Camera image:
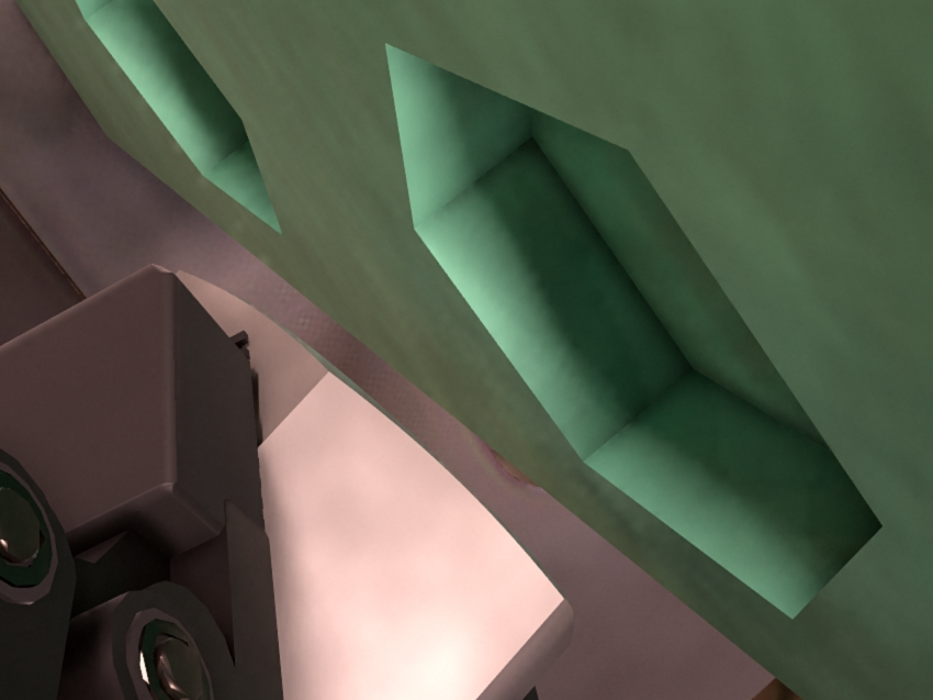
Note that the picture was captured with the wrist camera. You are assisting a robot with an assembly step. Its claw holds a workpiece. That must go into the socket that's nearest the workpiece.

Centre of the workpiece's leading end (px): (391, 455)
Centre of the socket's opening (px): (599, 346)
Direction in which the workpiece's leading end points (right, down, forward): [0.67, -0.73, 0.12]
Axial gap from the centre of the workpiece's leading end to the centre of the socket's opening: 12.2 mm
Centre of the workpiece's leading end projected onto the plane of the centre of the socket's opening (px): (524, 347)
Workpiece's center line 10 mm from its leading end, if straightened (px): (278, 548)
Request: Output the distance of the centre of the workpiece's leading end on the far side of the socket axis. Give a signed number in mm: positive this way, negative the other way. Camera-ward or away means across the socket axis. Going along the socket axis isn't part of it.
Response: 13.1
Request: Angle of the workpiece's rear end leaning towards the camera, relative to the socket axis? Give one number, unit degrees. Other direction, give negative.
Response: -2
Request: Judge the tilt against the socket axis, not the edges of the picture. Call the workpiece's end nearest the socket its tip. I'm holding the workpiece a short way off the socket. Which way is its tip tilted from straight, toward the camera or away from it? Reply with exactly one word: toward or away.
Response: toward
